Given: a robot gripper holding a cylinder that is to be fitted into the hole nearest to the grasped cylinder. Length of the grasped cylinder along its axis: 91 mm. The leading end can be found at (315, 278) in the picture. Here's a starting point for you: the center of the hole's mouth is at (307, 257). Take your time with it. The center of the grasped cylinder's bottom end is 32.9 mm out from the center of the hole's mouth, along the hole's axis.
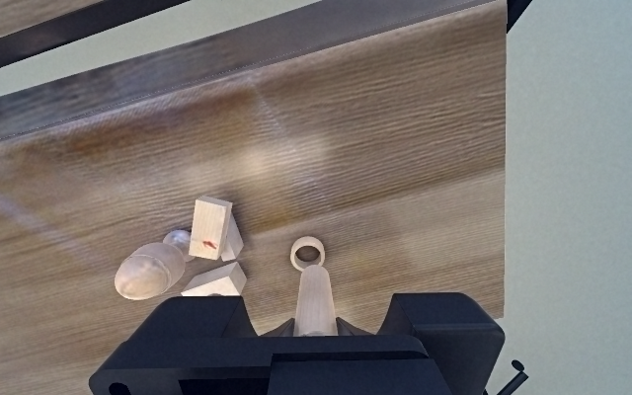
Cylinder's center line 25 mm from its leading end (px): (315, 291)
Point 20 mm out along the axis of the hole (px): (307, 267)
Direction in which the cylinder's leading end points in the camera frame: [-0.01, -0.10, 1.00]
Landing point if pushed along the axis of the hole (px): (314, 260)
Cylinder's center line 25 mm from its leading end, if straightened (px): (315, 296)
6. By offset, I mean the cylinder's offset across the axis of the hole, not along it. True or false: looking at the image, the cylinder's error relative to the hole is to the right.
True
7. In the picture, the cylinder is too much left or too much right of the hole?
Too much right
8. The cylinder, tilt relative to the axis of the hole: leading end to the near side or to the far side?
Far side
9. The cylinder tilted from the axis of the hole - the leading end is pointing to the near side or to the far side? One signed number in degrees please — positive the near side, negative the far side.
-10
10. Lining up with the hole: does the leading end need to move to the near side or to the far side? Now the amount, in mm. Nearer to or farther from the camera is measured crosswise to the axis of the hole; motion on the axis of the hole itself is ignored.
4.3 mm to the near side
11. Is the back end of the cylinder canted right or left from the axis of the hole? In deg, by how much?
1 degree left
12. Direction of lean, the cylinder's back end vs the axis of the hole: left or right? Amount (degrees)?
1 degree left
